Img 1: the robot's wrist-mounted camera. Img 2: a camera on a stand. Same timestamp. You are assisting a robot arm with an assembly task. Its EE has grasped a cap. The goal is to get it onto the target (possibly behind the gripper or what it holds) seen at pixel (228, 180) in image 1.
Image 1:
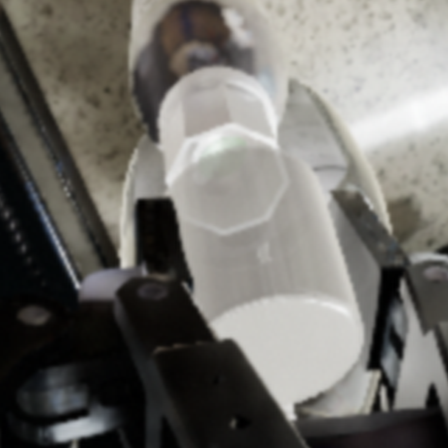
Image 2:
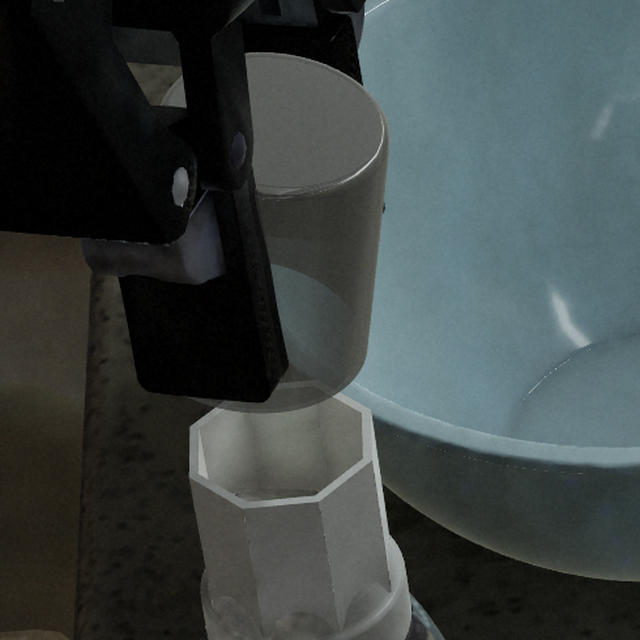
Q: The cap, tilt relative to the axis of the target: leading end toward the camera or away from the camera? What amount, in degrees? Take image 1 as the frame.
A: Toward, 13 degrees
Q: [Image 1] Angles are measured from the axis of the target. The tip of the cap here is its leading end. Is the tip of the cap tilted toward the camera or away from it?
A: toward
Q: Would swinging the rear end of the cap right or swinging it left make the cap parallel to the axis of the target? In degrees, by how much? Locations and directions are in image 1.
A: Left, 1 degree
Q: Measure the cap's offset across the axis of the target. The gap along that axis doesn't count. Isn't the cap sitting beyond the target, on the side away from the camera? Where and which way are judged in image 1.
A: No
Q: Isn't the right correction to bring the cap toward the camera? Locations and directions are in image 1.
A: No
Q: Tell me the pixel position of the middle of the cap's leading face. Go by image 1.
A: x=241, y=212
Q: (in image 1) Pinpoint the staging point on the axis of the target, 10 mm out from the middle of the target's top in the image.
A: x=231, y=199
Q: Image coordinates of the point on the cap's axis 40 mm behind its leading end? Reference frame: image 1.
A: x=274, y=354
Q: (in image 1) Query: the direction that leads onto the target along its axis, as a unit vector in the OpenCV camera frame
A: [0.07, -0.33, 0.94]
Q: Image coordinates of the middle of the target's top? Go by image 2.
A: x=279, y=443
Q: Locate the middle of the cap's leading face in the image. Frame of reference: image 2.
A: x=249, y=333
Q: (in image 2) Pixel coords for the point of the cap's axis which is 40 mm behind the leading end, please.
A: x=275, y=124
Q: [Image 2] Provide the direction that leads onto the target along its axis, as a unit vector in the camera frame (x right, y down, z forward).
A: [0.09, 0.74, 0.67]
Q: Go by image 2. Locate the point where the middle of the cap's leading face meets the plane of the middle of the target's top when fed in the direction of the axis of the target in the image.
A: x=266, y=435
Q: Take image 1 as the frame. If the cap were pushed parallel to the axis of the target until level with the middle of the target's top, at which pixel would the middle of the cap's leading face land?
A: x=233, y=170
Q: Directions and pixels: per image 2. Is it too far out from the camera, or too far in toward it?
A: Too far out from the camera, 2.2 mm.
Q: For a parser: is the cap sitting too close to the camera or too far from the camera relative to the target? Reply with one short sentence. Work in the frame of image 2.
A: It is too far from the camera.
